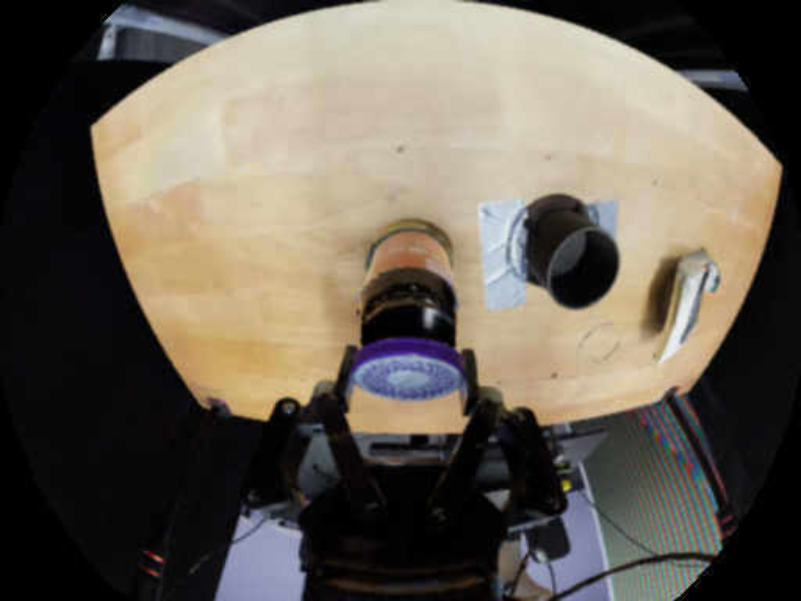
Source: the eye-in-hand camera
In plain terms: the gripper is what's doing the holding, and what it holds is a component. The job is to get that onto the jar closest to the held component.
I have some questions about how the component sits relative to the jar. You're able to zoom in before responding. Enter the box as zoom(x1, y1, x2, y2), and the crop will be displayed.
zoom(320, 270, 480, 430)
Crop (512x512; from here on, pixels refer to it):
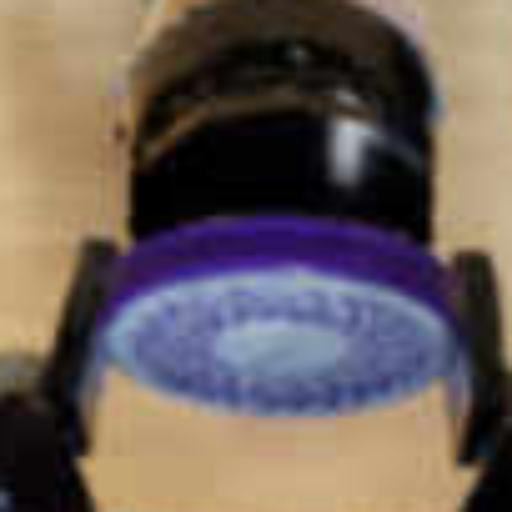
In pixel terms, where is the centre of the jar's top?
(280, 234)
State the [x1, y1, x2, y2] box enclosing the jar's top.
[126, 105, 434, 337]
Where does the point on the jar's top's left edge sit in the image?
(126, 228)
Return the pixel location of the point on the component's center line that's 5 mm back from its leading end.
(280, 335)
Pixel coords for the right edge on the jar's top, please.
(435, 237)
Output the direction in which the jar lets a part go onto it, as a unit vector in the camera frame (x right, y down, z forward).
[0.04, -0.55, 0.84]
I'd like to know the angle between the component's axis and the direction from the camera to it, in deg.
63
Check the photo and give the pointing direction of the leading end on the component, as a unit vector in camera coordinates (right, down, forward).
[0.04, -0.76, 0.65]
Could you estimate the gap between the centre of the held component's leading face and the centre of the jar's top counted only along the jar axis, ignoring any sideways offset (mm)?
15.6
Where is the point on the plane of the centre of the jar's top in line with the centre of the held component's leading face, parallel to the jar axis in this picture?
(283, 252)
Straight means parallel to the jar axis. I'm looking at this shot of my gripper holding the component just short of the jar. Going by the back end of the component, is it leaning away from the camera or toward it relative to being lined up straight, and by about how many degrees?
Away from the camera, 16°
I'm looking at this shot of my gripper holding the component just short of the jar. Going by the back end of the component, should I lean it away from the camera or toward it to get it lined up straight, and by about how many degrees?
Toward the camera, 16°
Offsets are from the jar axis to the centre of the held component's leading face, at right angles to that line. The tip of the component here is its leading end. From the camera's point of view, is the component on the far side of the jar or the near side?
The far side
